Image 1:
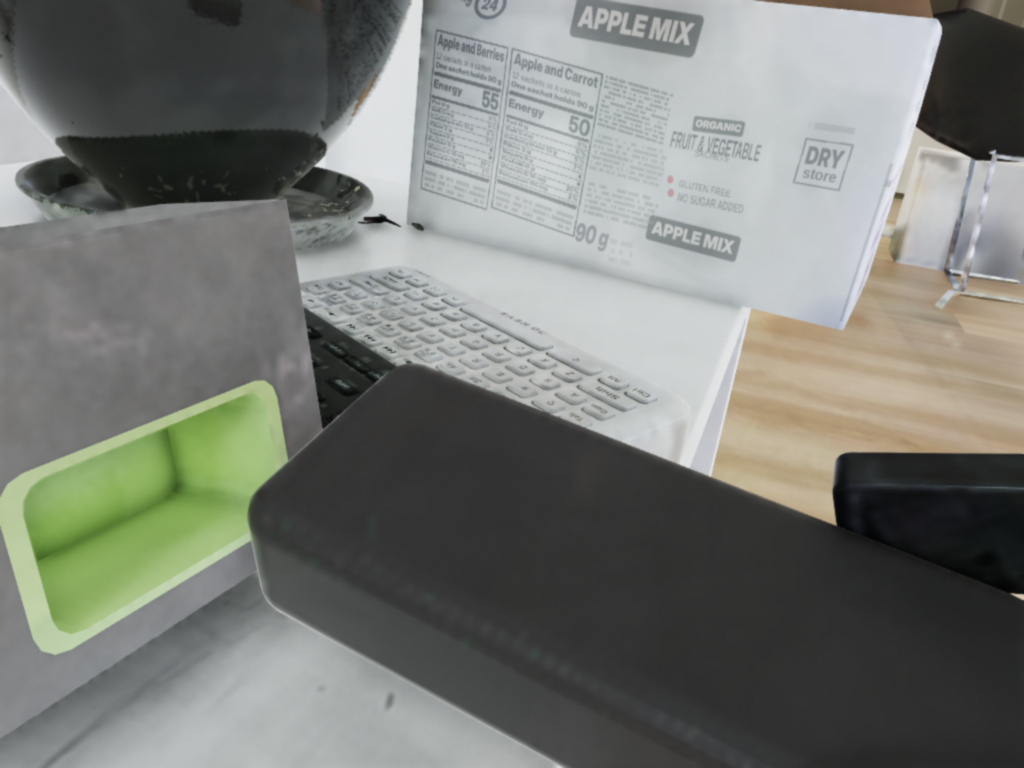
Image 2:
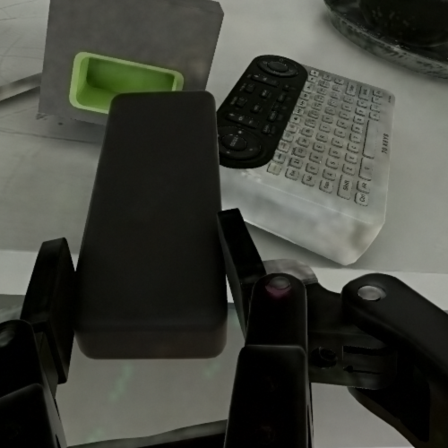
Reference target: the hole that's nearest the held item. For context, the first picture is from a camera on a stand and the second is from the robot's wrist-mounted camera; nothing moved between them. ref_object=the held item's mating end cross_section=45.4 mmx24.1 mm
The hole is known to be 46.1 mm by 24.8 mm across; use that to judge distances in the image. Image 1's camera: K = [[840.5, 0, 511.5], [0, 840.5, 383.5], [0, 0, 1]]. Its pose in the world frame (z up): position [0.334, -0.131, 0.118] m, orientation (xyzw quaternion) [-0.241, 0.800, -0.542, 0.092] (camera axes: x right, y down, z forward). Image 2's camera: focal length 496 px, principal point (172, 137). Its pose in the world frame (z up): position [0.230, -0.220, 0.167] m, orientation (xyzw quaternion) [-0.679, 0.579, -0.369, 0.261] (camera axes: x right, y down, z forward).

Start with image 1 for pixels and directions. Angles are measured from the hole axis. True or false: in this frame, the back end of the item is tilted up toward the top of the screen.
False
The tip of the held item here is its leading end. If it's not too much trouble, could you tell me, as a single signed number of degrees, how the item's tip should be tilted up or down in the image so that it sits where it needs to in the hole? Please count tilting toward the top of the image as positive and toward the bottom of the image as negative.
-13.1°
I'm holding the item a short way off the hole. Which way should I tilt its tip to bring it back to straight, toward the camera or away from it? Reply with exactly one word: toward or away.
away
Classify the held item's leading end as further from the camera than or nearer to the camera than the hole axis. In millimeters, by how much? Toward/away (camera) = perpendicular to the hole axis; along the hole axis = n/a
16.3 mm further
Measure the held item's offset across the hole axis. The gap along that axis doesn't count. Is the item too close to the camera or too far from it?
Too far
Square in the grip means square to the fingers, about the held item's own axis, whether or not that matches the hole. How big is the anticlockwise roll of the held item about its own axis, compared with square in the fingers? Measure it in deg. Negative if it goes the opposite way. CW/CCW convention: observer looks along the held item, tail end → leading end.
-3.1
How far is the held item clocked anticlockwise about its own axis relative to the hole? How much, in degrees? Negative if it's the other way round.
15.0
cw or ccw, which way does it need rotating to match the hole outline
cw
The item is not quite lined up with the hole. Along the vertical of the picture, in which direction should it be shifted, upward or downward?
Downward
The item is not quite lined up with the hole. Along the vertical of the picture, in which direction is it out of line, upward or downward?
Upward
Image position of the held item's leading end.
(330, 467)
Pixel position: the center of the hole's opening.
(171, 501)
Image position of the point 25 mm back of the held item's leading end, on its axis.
(454, 524)
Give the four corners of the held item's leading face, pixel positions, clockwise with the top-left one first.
(236, 496), (396, 356), (399, 445), (256, 590)
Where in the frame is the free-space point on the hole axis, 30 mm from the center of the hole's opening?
(310, 531)
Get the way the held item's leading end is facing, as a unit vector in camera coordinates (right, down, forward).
[-0.88, -0.34, 0.34]
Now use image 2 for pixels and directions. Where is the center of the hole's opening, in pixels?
(125, 89)
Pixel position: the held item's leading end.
(164, 109)
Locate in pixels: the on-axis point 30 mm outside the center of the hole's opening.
(119, 112)
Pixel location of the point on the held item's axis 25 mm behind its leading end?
(162, 146)
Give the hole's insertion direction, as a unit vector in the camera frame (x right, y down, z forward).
[0.01, -0.41, 0.91]
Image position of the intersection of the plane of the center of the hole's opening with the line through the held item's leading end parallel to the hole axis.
(165, 96)
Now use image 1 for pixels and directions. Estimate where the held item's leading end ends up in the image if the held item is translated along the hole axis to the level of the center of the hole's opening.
(258, 455)
